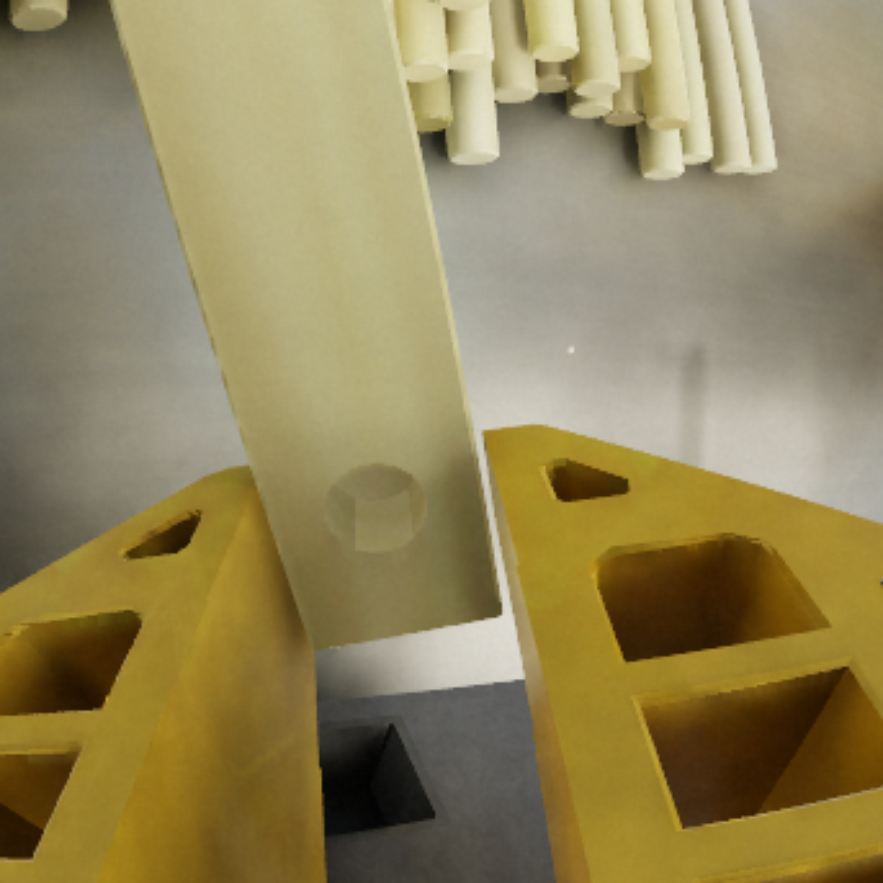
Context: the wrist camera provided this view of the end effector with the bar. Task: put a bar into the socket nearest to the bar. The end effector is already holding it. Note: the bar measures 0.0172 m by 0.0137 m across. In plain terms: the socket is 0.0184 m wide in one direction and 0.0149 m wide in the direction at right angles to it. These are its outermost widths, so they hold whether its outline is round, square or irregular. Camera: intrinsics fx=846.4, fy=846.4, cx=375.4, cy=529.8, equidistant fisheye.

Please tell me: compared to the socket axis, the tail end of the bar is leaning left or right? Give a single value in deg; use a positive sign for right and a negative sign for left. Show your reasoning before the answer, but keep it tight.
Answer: Leading end at [403, 590]
30 mm back along its center line: [328, 285]
If it were straight, that would be at [503, 292]
The difference has a component of 167.9 px left
At about 13.05 px/mm, that's 167.9 / 13.05 = 12.9 mm
Its tail end leans asin(12.9 / 30) = 25° that way, so its leading end points right
Answer: -25

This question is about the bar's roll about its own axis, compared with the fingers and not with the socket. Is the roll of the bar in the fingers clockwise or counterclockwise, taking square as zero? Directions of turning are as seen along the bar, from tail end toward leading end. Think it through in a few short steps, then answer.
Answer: Across its leading end, its midline runs from [314, 606] to [493, 572]
Square in the fingers, that would run from [314, 602] to [494, 576]
So it's rolled about 4° counterclockwise
Answer: counterclockwise

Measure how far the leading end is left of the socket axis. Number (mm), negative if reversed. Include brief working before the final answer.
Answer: Leading end at [403, 590], socket at [343, 778]
Gap along the axis ≈ 29.0 mm
Pushed straight in, it lands at [338, 775]
Its miss has a component of 5.5 px left
Scale that way ≈ 8.6 px/mm
Offset = 5.5 / 8.6 = 0.6 mm
Answer: +0.6

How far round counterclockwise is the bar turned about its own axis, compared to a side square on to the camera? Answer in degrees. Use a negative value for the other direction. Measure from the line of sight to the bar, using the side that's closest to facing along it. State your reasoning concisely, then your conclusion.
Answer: Across its leading end, its midline runs from [314, 606] to [493, 572]
Square to the camera, that would run from [314, 611] to [491, 568]
So it's rolled about 5° clockwise
Answer: -5

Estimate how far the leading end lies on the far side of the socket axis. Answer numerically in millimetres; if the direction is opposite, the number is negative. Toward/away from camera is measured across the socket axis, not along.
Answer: +0.2

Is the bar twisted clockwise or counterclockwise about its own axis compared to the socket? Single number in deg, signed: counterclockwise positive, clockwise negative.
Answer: -18

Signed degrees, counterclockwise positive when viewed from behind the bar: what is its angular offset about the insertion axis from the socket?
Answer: -18
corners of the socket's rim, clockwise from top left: [251, 737], [393, 722], [437, 818], [285, 842]
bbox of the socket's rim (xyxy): [251, 722, 437, 842]
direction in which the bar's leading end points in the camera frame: [0.21, 0.81, 0.54]
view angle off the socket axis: 39°
